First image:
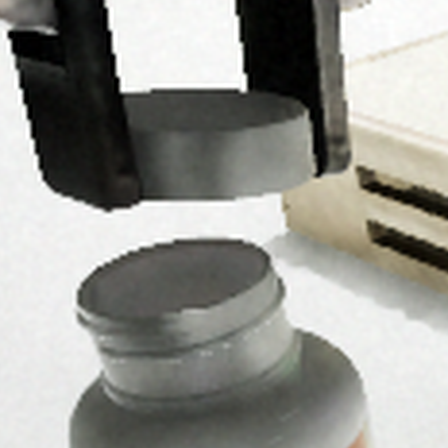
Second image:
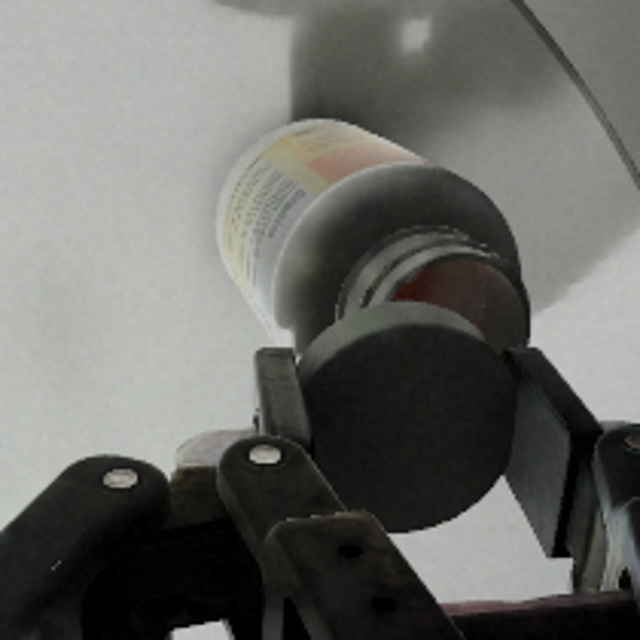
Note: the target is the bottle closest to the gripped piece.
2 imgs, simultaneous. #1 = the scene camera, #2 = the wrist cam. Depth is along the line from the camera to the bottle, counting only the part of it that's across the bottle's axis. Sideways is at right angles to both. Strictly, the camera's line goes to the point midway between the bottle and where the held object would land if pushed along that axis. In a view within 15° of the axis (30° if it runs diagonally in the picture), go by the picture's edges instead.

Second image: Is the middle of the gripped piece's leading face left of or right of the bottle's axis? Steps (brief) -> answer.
Leading end at (396, 407), bottle at (452, 340)
Gap along the axis ≈ 11.7 mm
Pushed straight on, it lands at (375, 382)
Its miss has a component of 84.7 px left
Scale that way ≈ 5.26 px/mm
Offset = 84.7 / 5.26 = 16.1 mm
=> Left
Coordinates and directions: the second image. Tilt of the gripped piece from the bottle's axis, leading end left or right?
Right
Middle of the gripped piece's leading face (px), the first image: (202, 173)
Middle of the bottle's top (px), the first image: (174, 275)
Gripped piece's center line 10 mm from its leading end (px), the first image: (193, 114)
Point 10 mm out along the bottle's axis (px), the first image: (156, 219)
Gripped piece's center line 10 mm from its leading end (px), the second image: (407, 432)
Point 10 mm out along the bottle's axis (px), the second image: (473, 359)
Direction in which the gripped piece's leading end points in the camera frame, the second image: [-0.02, -0.30, 0.96]
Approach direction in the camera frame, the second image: [-0.18, -0.29, 0.94]
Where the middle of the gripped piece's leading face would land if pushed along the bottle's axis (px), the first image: (220, 236)
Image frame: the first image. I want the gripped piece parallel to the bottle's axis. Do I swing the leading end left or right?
Right
